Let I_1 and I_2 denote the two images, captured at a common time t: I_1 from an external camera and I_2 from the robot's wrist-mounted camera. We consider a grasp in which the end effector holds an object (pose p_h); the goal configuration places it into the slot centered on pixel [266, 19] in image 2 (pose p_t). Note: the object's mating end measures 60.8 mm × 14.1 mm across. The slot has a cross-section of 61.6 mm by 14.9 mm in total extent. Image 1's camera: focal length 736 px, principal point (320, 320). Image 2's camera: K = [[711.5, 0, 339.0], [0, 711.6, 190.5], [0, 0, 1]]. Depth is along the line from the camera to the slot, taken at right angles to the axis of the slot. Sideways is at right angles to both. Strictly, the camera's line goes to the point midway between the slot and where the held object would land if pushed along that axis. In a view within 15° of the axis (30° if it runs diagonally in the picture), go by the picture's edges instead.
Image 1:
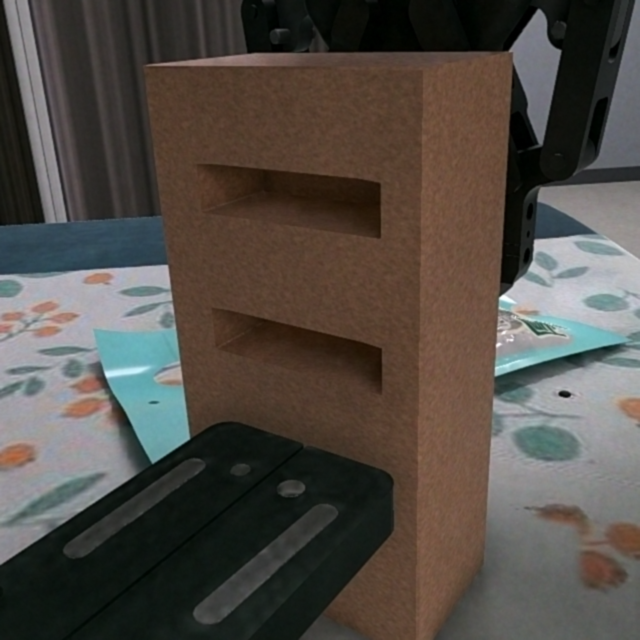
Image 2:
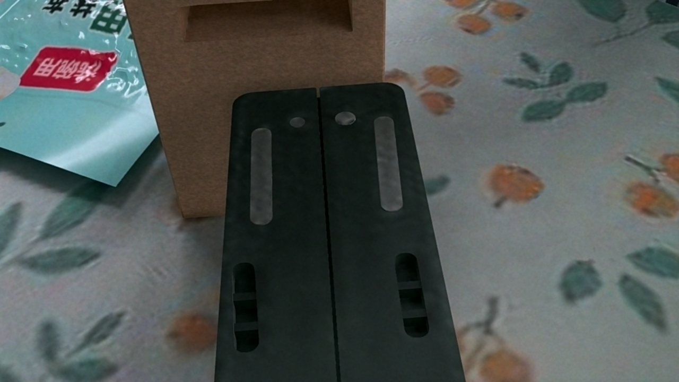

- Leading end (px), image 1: (307, 465)
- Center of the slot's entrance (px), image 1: (291, 347)
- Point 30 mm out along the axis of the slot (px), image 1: (224, 389)
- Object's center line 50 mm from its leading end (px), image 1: (180, 572)
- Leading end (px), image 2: (318, 102)
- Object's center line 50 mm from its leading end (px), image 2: (326, 200)
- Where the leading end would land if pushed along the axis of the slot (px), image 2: (316, 74)
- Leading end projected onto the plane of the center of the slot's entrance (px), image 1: (341, 436)
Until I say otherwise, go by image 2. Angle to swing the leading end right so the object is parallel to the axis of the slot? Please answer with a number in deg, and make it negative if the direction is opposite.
0
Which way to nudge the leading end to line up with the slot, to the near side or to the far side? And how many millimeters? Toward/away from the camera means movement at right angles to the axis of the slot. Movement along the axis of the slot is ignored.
Near side, 24.4 mm
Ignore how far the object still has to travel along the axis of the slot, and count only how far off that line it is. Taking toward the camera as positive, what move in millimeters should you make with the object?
24.4 mm
